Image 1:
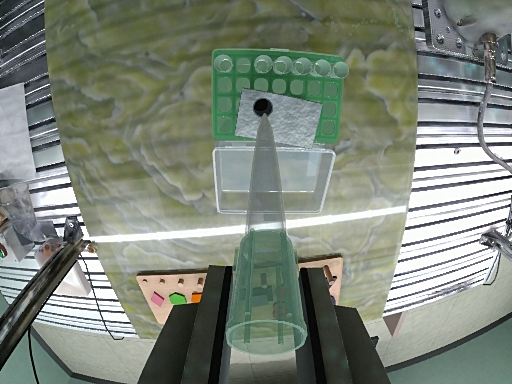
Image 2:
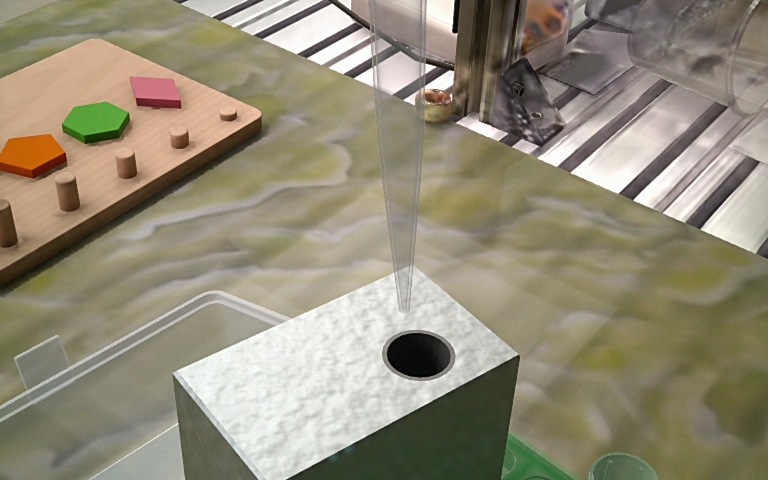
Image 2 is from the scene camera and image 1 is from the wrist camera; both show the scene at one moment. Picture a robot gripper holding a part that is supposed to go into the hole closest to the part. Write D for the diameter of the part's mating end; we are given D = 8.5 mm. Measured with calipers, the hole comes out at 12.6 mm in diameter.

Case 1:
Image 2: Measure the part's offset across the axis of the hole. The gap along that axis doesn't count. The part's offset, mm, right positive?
-3.4 mm
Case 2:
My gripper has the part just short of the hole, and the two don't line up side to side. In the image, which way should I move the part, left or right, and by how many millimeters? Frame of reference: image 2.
Right, 3.4 mm
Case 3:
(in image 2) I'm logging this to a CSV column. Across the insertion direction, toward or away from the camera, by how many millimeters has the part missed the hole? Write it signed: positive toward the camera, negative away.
-1.9
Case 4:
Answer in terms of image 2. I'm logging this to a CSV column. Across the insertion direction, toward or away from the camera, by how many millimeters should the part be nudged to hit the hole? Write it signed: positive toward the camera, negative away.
1.9
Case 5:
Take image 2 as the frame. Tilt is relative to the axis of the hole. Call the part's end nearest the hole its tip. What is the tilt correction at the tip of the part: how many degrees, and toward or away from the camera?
8° away from the camera
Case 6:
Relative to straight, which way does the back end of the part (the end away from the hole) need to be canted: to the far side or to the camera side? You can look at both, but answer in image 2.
Camera side
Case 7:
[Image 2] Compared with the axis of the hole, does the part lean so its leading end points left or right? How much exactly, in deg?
Right, 4 degrees
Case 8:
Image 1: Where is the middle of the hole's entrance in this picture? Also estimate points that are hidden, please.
x=262, y=107
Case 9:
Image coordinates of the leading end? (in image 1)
x=264, y=114
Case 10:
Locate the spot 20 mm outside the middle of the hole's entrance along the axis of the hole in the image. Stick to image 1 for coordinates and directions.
x=264, y=110
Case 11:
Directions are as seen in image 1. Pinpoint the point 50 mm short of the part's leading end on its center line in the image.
x=265, y=139
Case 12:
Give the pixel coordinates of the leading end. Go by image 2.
x=404, y=310
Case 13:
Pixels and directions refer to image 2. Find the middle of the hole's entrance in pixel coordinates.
x=418, y=354
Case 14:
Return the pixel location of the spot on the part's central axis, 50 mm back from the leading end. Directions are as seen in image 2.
x=398, y=64
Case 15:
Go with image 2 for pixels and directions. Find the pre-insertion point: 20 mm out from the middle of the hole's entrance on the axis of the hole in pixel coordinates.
x=424, y=276
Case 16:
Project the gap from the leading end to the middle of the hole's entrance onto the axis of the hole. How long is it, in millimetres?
9.6 mm
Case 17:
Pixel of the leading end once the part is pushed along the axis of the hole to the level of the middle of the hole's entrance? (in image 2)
x=402, y=346
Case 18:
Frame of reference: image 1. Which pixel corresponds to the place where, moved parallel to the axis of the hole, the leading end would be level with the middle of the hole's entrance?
x=263, y=113
